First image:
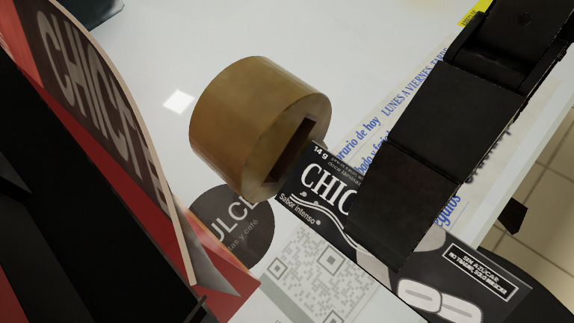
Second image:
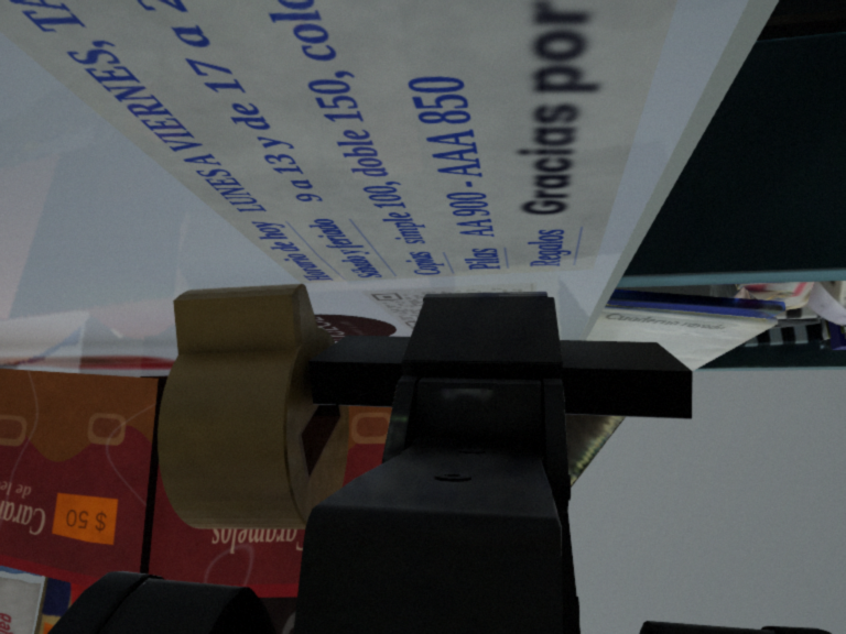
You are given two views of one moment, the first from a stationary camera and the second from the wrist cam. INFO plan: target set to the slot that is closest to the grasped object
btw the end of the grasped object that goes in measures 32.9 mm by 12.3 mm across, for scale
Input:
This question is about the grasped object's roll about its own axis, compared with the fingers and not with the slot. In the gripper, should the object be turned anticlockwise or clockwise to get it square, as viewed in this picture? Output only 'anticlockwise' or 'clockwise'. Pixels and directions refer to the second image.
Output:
anticlockwise
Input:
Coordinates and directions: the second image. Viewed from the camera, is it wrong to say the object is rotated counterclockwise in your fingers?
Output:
Yes
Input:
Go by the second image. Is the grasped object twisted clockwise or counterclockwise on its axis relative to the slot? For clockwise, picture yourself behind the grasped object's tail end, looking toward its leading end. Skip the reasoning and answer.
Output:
Clockwise
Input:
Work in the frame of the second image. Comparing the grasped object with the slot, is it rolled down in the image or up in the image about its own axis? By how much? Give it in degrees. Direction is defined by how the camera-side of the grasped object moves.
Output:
9 degrees up
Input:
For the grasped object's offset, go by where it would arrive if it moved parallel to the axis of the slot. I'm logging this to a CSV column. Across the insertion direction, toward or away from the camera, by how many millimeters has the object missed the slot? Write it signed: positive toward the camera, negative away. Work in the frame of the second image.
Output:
-1
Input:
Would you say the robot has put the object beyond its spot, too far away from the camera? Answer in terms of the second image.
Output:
Yes
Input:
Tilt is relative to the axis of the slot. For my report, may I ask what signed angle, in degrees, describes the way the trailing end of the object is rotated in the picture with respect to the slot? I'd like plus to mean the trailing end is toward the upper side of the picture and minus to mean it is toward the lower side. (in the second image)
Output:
-3°
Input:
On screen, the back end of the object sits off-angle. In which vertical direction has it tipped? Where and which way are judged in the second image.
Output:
Down
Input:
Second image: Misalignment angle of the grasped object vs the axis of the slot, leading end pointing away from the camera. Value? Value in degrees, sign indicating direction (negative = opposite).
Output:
+1
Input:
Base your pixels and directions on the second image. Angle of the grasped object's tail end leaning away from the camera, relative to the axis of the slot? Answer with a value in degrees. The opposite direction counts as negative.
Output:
-1
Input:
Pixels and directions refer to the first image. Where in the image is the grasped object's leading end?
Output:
(296, 170)
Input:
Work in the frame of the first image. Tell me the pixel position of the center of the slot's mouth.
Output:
(290, 151)
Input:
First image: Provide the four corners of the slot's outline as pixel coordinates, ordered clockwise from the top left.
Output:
(304, 117), (316, 121), (277, 182), (263, 182)
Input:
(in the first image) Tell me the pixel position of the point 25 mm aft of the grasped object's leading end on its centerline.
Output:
(337, 200)
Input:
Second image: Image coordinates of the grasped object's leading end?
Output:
(329, 366)
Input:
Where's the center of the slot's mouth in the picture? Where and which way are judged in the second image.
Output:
(322, 424)
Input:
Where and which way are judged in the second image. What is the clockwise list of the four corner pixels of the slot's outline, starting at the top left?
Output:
(334, 379), (340, 416), (308, 477), (301, 434)
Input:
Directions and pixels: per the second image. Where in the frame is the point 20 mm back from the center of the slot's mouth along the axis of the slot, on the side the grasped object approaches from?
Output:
(389, 422)
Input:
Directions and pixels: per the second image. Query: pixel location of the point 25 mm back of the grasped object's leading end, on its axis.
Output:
(411, 368)
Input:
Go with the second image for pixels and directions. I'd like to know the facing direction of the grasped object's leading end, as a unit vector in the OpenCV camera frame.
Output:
[-0.99, -0.01, 0.17]
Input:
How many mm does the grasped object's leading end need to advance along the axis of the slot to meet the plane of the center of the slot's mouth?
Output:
2 mm
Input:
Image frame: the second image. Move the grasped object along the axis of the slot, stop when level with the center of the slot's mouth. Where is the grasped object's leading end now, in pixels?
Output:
(323, 366)
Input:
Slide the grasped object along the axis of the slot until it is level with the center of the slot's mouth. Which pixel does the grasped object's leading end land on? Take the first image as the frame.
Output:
(294, 168)
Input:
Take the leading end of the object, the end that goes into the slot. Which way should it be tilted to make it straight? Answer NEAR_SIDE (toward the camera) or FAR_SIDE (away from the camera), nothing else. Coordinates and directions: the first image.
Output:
NEAR_SIDE
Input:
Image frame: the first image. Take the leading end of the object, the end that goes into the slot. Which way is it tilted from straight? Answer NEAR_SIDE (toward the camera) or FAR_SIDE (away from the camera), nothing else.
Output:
FAR_SIDE
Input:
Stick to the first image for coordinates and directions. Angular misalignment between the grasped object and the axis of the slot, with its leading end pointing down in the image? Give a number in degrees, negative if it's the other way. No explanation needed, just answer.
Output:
+2
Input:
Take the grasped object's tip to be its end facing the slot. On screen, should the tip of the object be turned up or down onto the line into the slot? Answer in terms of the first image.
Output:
up
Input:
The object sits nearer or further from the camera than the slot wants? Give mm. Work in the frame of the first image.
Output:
Further, 16 mm.
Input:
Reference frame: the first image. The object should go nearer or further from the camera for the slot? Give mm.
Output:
Nearer, 16 mm.
